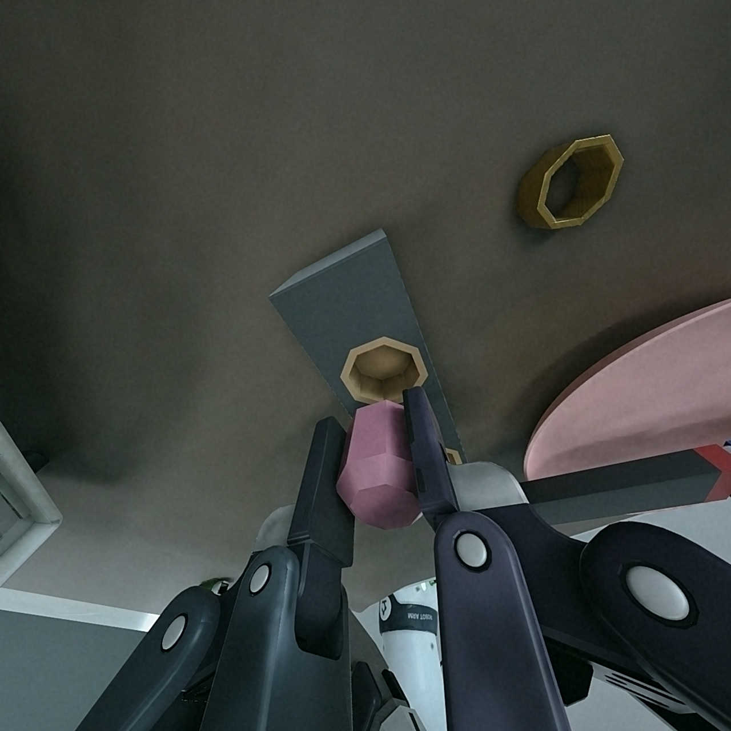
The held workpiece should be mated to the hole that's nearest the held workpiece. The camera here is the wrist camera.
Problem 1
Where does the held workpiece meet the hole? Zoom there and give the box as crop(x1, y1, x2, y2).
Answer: crop(280, 290, 530, 540)
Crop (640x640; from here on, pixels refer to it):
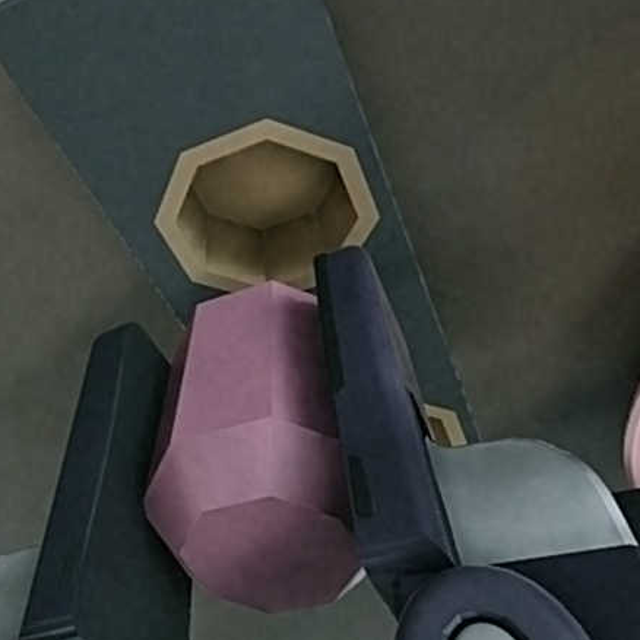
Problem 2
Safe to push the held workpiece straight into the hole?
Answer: No. Tilt the held workpiece's back end 3 deg right and 9 deg to the far side, pivoting on its leading end. Move the held workpiece 0.9 mm right and 10.2 mm to the near side. Then slide it straight in.
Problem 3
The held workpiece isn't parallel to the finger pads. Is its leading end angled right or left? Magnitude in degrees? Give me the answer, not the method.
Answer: 0 deg
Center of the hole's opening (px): (266, 220)
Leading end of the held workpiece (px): (271, 363)
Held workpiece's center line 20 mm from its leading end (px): (270, 477)
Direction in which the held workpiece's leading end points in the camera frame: [0.08, -0.43, 0.90]
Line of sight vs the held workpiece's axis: 41 deg
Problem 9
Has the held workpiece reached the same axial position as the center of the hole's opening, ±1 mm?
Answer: No
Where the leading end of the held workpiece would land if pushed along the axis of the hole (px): (264, 265)
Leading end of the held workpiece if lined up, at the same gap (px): (274, 314)
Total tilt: 9 deg
